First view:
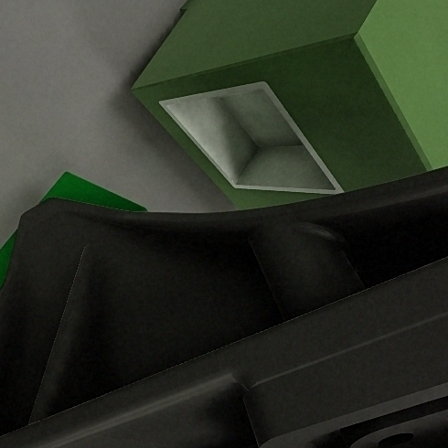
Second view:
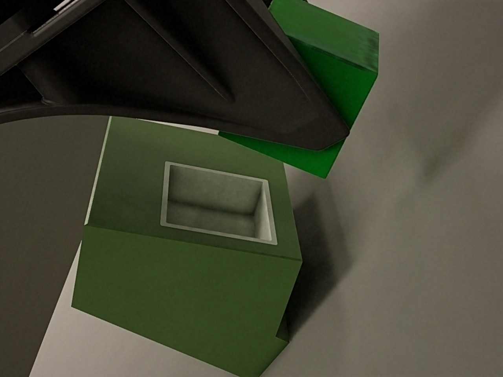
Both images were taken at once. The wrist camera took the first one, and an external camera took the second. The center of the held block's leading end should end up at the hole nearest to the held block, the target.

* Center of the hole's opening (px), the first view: (246, 145)
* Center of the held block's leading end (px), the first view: (137, 226)
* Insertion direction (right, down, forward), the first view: [0.55, -0.81, 0.20]
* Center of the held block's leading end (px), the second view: (279, 132)
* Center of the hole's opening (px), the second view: (218, 200)
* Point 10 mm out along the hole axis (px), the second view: (224, 178)
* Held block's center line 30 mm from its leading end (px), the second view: (313, 54)
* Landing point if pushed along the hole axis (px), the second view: (252, 219)
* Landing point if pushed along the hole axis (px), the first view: (201, 129)
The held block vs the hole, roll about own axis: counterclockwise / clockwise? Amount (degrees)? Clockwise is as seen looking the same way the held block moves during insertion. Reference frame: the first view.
Clockwise, 13°
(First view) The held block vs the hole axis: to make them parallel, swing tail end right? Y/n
Yes
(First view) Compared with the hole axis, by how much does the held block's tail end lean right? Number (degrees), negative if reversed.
-5
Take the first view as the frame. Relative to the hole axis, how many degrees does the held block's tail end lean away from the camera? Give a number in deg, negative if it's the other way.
3
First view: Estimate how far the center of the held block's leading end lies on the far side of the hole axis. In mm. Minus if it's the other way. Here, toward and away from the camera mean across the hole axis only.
5
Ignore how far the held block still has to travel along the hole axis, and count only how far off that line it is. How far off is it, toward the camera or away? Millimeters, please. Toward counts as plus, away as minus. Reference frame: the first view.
-5 mm
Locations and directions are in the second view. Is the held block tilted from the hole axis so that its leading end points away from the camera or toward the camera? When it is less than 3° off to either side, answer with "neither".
neither
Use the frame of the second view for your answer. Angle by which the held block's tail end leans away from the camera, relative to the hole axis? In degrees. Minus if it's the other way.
-1
